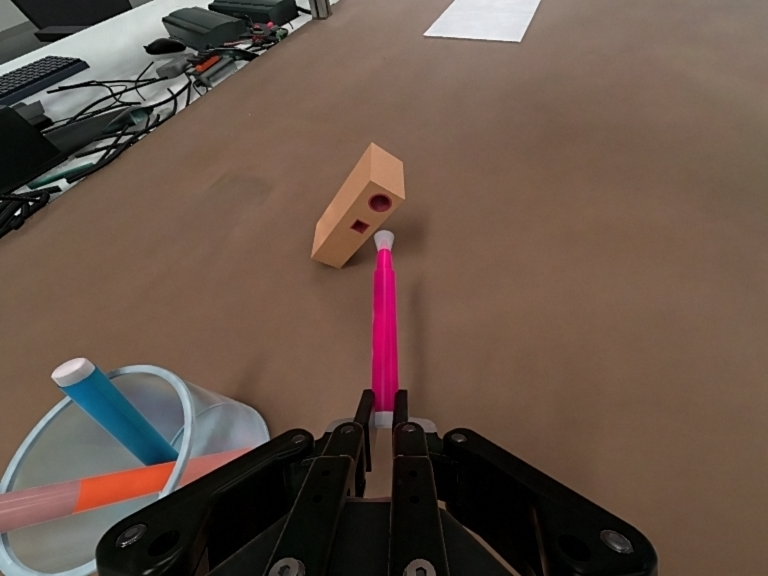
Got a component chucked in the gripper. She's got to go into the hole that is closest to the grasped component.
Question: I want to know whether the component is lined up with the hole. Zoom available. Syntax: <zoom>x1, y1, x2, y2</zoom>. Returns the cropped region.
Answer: <zoom>340, 190, 470, 320</zoom>
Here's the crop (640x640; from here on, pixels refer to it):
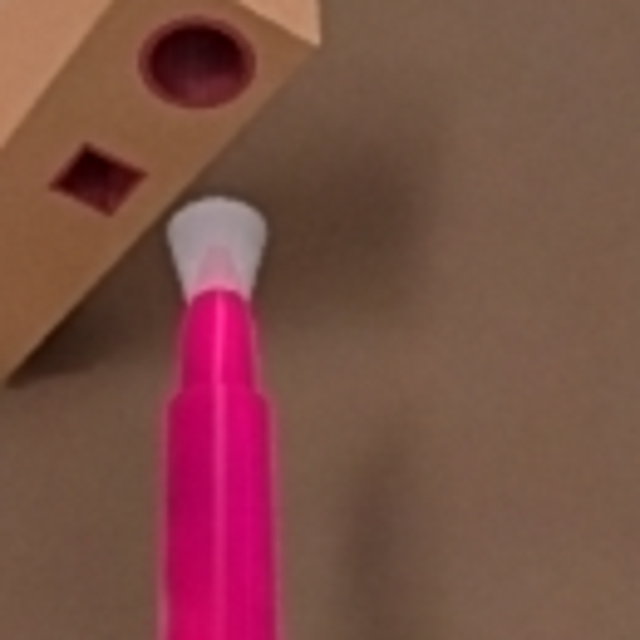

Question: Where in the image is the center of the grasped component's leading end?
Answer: [217, 223]

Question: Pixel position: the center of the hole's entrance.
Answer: [197, 64]

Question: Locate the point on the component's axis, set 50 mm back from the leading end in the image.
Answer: [219, 505]

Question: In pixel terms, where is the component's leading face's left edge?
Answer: [171, 223]

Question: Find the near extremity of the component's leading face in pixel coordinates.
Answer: [217, 191]

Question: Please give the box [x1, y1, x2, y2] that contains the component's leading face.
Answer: [171, 191, 263, 254]

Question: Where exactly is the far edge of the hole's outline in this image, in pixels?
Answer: [197, 101]

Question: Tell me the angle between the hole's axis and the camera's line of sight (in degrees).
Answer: 41 degrees

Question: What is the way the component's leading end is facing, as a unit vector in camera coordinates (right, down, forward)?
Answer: [0.00, -0.85, 0.52]

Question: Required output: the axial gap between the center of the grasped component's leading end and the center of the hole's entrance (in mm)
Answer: 33.5 mm

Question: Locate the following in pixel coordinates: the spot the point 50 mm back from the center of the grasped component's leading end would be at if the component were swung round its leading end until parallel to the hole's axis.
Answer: [218, 503]

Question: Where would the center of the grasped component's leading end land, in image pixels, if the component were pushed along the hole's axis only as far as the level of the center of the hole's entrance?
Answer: [216, 72]

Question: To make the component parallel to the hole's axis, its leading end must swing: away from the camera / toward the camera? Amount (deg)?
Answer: away, 1 degree

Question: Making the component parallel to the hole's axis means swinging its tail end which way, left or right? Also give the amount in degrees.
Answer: 0 degrees

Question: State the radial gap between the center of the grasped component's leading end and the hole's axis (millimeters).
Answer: 3.6 mm
